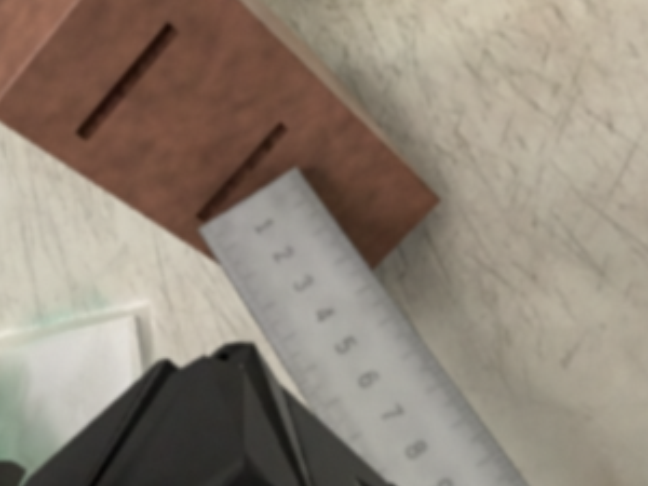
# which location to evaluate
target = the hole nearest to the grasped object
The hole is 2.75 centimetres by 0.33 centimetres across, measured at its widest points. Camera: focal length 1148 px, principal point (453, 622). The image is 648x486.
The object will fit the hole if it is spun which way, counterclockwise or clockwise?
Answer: counterclockwise

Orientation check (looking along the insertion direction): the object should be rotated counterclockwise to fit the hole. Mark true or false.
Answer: True

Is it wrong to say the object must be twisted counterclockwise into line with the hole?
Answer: No

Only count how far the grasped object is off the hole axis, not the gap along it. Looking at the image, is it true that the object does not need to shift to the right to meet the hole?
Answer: No

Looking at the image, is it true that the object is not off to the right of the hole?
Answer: Yes

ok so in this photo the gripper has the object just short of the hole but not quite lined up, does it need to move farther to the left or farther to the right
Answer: farther to the right

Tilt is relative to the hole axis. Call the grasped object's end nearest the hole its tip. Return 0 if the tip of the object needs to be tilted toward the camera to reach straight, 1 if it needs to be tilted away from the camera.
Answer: 0

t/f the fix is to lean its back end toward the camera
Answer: false
